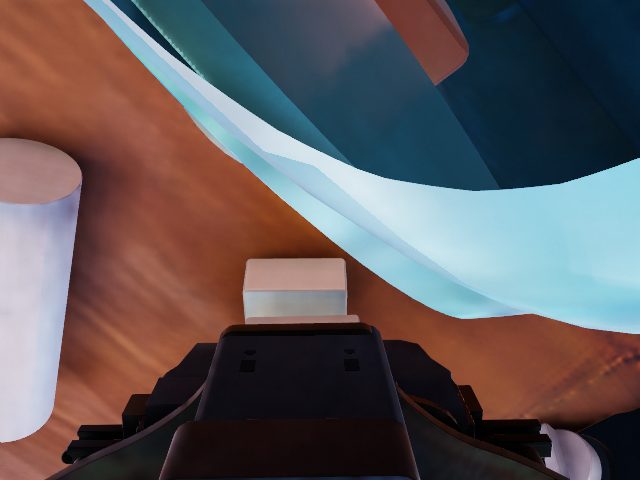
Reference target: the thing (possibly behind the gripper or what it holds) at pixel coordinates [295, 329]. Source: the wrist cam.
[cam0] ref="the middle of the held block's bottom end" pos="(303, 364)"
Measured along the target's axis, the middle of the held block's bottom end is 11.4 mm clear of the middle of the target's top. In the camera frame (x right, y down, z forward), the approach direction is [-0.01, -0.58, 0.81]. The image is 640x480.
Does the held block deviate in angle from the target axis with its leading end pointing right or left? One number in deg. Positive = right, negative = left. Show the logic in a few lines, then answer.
Leading end at (303, 364)
10 mm back along its center line: (303, 380)
If it were straight, that would be at (303, 391)
The difference has a component of 0.1 px right
At about 3.73 px/mm, that's 0.1 / 3.73 = 0.0 mm
Its back end leans asin(0.0 / 10) = 0° that way
Answer: 0

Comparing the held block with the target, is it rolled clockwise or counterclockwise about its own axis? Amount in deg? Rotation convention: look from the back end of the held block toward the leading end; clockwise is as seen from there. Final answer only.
counterclockwise, 1°

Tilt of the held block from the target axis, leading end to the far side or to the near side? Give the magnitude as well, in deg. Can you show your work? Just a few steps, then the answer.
Leading end at (303, 364)
10 mm back along its center line: (303, 380)
If it were straight, that would be at (303, 391)
The difference has a component of 9.4 px to the near side
At about 2.58 px/mm, that's 9.4 / 2.58 = 3.6 mm
Its back end leans asin(3.6 / 10) = 21° that way, so its leading end points to the far side
Answer: far side, 21°

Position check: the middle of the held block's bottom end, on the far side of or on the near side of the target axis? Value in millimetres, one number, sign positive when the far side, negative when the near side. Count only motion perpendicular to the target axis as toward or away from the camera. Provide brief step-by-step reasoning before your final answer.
Leading end at (303, 364), target at (295, 329)
Gap along the axis ≈ 11.4 mm
Pushed straight on, it lands at (304, 336)
Its miss has a component of 6.2 px to the far side
Scale that way ≈ 2.51 px/mm
Offset = 6.2 / 2.51 = 2.5 mm
Answer: 2.5

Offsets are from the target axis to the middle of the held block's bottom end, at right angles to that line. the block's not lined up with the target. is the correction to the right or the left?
to the left

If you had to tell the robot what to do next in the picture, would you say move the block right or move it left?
I'd say move it left.
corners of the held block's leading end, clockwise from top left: (245, 316), (358, 313), (359, 410), (250, 413)
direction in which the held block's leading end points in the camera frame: [-0.02, -0.24, 0.97]
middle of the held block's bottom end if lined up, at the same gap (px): (295, 358)
